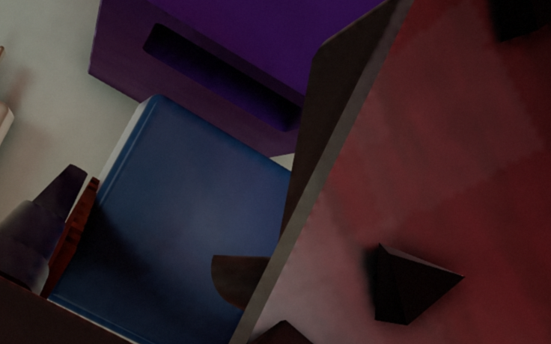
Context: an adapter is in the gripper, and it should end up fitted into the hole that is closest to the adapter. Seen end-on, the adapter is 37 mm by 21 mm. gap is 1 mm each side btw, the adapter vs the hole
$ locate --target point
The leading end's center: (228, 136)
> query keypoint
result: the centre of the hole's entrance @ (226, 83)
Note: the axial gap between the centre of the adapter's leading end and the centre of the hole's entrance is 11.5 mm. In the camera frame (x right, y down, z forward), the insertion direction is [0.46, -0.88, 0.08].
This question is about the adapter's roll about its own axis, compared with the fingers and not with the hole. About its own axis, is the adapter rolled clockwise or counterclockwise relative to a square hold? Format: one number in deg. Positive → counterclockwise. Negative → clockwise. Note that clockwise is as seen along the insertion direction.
-2
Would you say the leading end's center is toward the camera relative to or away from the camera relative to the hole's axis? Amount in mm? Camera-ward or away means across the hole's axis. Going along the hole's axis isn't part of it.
toward, 6.0 mm
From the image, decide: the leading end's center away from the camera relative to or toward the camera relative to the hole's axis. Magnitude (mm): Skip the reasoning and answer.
toward, 6.0 mm
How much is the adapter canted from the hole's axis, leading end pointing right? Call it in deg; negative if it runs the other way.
1
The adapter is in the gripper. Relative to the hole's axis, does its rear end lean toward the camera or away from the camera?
away
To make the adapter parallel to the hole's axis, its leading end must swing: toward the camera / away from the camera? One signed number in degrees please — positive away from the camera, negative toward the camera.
3
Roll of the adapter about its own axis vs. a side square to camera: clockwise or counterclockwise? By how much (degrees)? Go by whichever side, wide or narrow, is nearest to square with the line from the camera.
clockwise, 13°
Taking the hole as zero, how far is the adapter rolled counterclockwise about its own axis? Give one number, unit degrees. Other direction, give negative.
-2
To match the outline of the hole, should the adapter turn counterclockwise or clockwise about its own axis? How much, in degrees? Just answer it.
counterclockwise, 2°
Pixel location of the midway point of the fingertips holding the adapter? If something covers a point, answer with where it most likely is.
(161, 255)
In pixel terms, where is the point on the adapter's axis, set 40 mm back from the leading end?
(133, 308)
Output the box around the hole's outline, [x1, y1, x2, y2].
[141, 20, 323, 132]
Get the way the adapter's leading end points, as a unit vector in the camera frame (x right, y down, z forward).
[0.48, -0.87, 0.03]
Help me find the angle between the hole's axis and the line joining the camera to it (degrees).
73°
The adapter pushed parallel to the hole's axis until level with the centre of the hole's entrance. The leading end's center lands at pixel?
(254, 88)
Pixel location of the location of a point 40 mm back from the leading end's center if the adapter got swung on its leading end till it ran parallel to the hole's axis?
(136, 312)
